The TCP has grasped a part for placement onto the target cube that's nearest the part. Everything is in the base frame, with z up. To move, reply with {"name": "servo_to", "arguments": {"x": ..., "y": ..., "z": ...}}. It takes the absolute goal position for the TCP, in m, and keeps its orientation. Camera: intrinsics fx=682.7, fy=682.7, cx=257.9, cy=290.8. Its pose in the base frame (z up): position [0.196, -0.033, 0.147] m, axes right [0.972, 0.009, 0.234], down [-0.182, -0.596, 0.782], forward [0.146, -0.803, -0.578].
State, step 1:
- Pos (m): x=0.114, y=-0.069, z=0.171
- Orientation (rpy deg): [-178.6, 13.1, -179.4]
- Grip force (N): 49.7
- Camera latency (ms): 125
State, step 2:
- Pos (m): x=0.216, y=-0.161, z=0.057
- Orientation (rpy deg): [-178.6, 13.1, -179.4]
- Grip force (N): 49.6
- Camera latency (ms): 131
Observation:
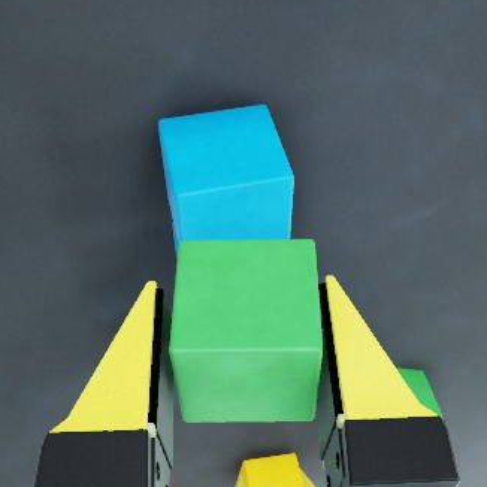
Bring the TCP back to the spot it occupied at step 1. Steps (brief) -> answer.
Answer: Now at x=0.216, y=-0.161, z=0.057
Move by x=-0.102, y=0.092, z=0.114
x: 0.216 - 0.102 = 0.114
y: -0.161 + 0.092 = -0.069
z: 0.057 + 0.114 = 0.171
Answer: {"name": "servo_to", "arguments": {"x": 0.114, "y": -0.069, "z": 0.171}}

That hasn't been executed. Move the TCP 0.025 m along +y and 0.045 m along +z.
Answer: {"name": "servo_to", "arguments": {"x": 0.216, "y": -0.136, "z": 0.102}}

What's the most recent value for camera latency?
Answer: 131 ms
